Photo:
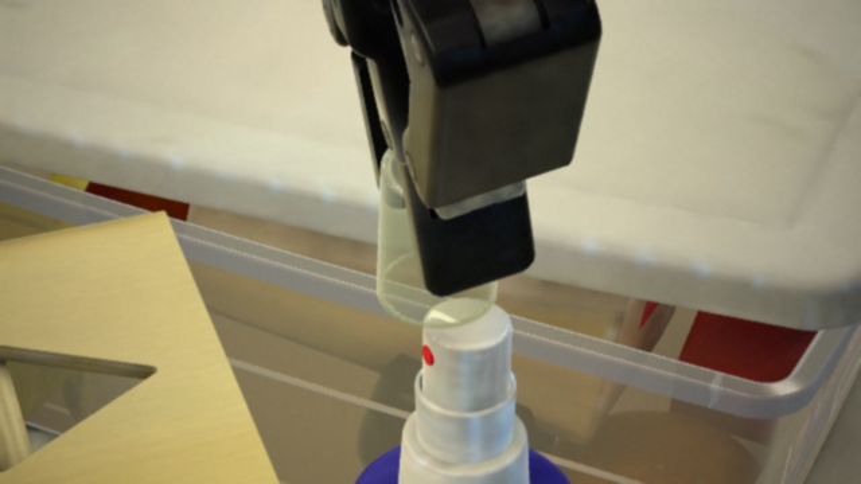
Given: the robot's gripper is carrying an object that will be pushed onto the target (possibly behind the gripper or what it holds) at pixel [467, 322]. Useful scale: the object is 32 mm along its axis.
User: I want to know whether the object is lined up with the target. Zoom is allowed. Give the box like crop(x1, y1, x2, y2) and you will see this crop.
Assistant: crop(240, 170, 540, 470)
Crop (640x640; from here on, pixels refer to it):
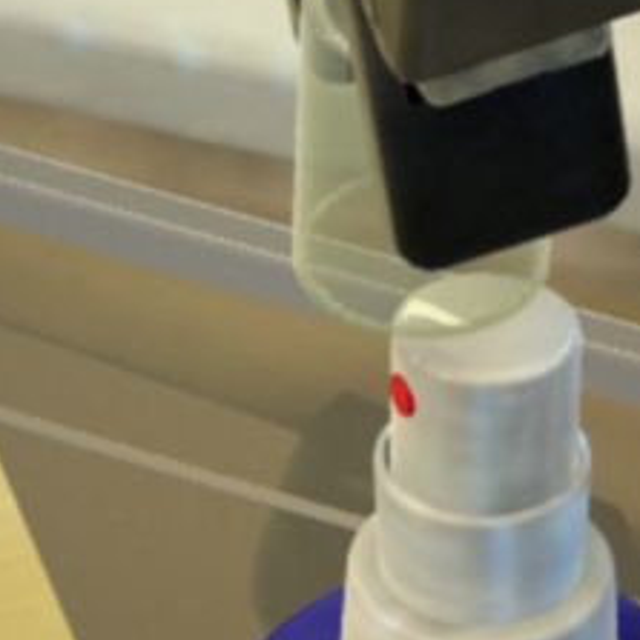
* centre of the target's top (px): [486, 324]
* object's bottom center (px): [421, 255]
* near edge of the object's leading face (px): [419, 341]
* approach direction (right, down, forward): [0.00, 0.80, 0.60]
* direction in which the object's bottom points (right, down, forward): [-0.02, 0.76, 0.65]

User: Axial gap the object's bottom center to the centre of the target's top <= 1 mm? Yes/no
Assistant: no
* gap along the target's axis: 1.25 cm
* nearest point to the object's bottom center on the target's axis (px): [488, 221]
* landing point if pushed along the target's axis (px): [420, 359]

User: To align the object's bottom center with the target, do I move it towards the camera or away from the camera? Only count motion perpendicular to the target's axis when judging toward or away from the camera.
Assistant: away

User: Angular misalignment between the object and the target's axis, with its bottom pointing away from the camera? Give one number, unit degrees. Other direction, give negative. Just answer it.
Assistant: 4

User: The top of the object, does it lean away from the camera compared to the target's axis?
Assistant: no

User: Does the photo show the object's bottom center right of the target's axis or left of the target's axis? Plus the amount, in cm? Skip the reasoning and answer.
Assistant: left, 0.63 cm

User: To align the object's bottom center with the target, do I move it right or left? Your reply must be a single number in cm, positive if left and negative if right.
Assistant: -0.63
